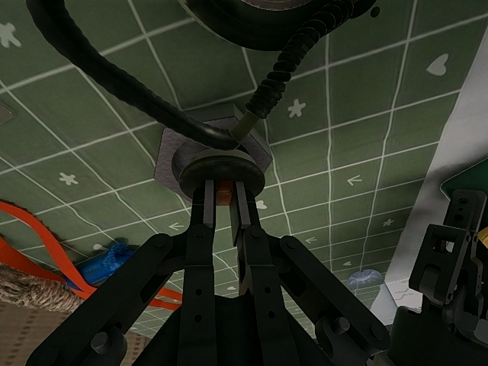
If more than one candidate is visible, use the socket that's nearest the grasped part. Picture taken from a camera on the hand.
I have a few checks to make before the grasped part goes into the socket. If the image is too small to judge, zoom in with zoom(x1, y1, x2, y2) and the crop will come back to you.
zoom(140, 50, 340, 250)
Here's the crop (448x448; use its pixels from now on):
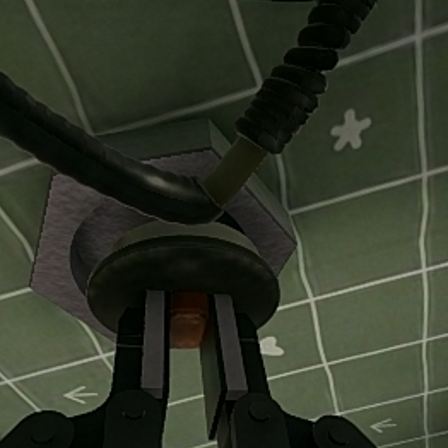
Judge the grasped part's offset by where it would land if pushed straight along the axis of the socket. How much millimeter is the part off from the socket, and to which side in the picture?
7.4 mm to the right
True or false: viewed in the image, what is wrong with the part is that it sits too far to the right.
True
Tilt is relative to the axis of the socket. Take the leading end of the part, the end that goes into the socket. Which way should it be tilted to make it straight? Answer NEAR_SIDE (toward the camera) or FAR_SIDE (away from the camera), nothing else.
FAR_SIDE
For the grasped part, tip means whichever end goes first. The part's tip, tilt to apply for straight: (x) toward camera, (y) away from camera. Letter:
y
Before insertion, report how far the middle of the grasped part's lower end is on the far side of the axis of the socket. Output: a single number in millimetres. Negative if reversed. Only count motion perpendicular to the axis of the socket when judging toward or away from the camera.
-4.9
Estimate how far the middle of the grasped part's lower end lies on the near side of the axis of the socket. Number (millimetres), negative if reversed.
4.9
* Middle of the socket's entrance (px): [162, 266]
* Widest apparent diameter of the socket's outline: 182 px
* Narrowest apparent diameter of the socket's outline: 138 px
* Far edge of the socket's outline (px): [164, 327]
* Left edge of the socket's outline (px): [70, 267]
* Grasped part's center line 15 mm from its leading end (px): [185, 307]
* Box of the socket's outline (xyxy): [69, 188, 250, 327]
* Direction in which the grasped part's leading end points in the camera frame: [-0.06, -0.84, 0.55]
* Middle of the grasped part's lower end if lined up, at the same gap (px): [162, 280]
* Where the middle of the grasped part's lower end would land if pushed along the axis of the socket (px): [184, 255]
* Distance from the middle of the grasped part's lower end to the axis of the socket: 8.9 mm
